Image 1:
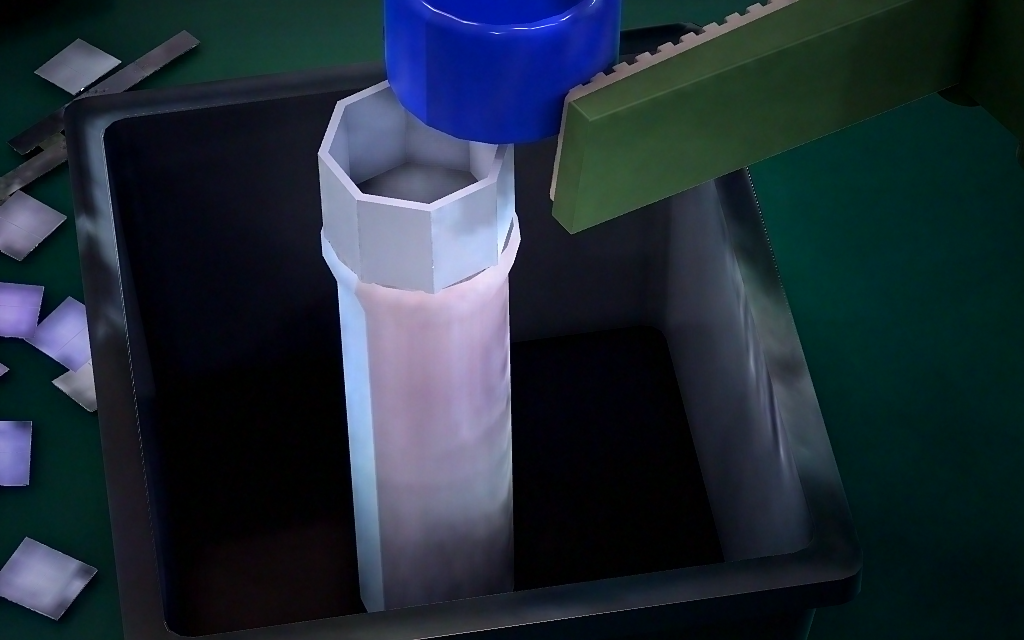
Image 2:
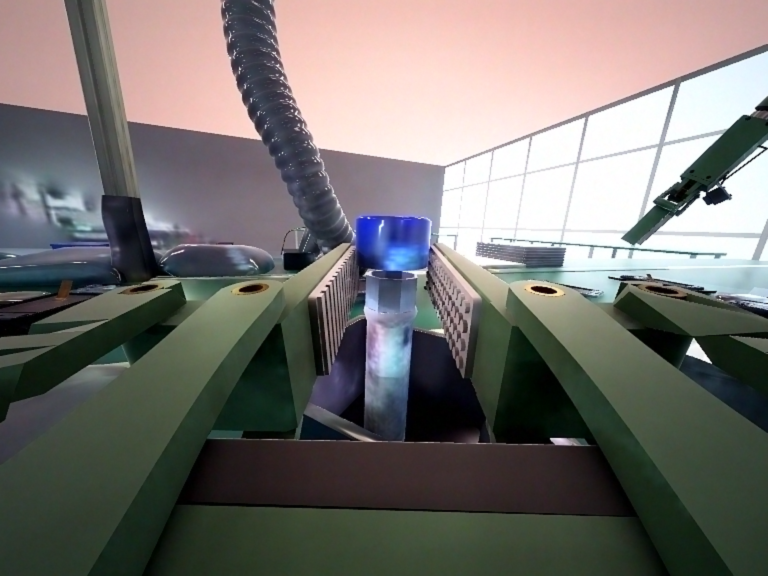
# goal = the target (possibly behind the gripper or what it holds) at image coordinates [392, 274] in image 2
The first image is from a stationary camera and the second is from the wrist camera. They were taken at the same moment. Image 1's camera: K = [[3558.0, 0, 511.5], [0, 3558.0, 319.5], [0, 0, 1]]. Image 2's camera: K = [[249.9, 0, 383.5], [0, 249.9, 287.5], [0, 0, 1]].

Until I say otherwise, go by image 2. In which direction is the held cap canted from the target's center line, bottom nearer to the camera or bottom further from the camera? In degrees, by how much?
Further, 1°
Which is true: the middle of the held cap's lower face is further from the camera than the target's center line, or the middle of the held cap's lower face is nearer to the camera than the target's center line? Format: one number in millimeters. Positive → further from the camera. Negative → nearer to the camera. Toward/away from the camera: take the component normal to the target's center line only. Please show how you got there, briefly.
Image 2: bottom at (391, 264), target at (392, 274)
Image 1: bottom at (501, 61), target at (416, 140)
Let g be the gap along the axis, d the offset away from image 2's camera, and s the offset to the right in image 2
s ≈ -0.6 mm
In image 2 it looks 4.9 mm out along the axis: 0.98 g + 0.18 d = 4.9
In image 1 it looks 13.1 mm across the axis (right is positive): -0.84 d - 0.54 s = 13.1
Solving: g = 7.8 mm, d = -15.2 mm
Final answer: -15.2
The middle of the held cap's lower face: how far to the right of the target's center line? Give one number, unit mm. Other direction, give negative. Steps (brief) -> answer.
Bottom at (391, 264), target at (392, 274)
Gap along the axis ≈ 7.8 mm
Pushed straight on, it lands at (390, 280)
Its miss has a component of 1.1 px to the left
Scale that way ≈ 1.94 px/mm
Offset = 1.1 / 1.94 = 0.6 mm
Final answer: -0.6
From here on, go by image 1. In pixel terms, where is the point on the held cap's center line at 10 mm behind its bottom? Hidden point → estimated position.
(502, 11)
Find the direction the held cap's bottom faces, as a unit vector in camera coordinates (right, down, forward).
[-0.01, 0.67, 0.74]
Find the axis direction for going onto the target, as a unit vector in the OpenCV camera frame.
[0.01, 0.67, 0.74]
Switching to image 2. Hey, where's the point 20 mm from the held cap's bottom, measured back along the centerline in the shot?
(393, 220)
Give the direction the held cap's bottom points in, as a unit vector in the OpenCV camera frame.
[-0.03, 0.97, 0.26]
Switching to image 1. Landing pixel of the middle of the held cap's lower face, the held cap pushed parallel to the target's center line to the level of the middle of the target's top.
(502, 99)
